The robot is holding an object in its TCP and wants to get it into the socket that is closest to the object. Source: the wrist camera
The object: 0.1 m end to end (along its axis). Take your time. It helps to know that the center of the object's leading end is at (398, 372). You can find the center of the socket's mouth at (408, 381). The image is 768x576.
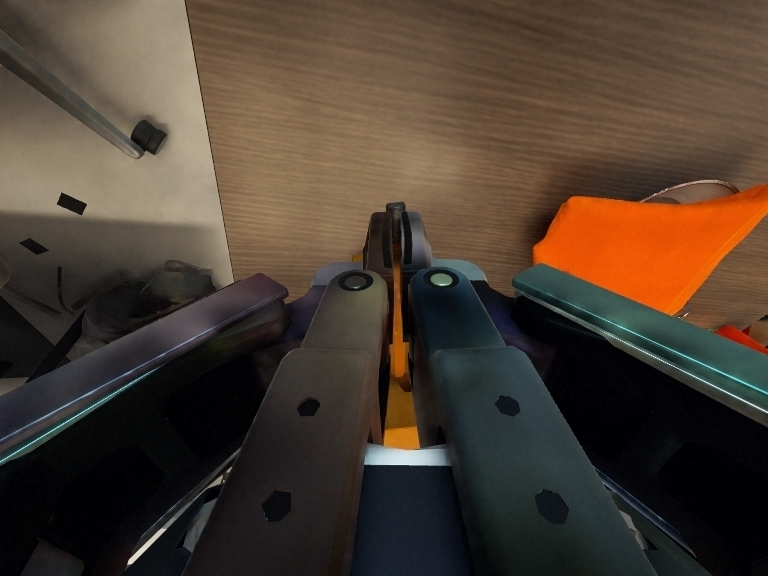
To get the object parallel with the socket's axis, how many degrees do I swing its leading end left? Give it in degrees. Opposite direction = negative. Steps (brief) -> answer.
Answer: Leading end at (398, 372)
50 mm back along its center line: (397, 311)
If it were straight, that would be at (407, 308)
The difference has a component of 9.4 px left
At about 2.37 px/mm, that's 9.4 / 2.37 = 4.0 mm
Its rear end leans asin(4.0 / 50) = 5° that way, so its leading end points right
Final answer: 5

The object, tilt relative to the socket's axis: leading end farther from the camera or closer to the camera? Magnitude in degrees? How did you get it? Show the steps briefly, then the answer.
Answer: Leading end at (398, 372)
50 mm back along its center line: (397, 311)
If it were straight, that would be at (407, 308)
The difference has a component of 3.9 px closer to the camera
At about 1.73 px/mm, that's 3.9 / 1.73 = 2.3 mm
Its rear end leans asin(2.3 / 50) = 3° that way, so its leading end points farther from the camera
Final answer: 3 deg farther
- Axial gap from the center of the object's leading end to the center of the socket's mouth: 6.7 mm
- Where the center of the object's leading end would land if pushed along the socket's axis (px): (397, 378)
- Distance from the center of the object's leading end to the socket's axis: 6.4 mm
